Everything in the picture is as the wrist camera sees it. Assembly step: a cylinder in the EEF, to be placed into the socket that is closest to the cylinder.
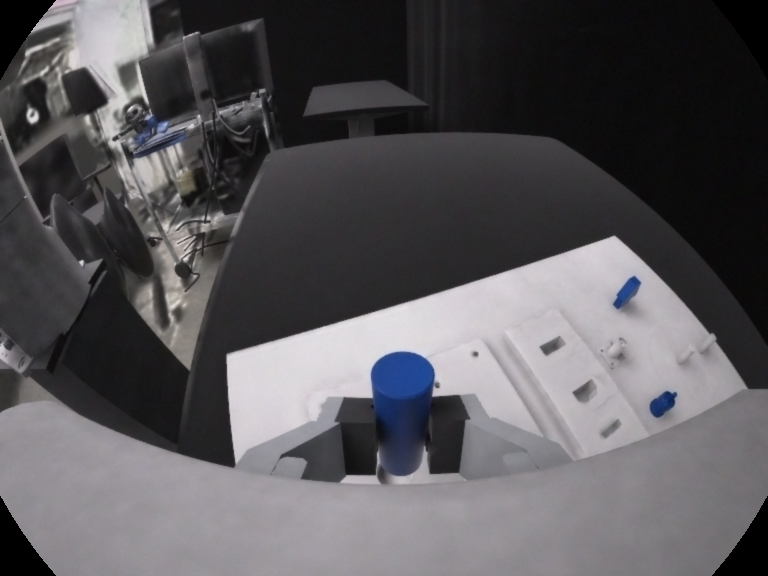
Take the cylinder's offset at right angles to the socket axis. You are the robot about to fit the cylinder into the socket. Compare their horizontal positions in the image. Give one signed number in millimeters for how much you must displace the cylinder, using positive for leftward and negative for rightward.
+2.4 mm
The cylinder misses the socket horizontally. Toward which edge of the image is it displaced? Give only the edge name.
right
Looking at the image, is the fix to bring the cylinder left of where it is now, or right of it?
The fix is to bring it left.
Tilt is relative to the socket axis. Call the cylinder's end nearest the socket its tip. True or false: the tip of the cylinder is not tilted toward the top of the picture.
True
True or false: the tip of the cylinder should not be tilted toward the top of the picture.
False
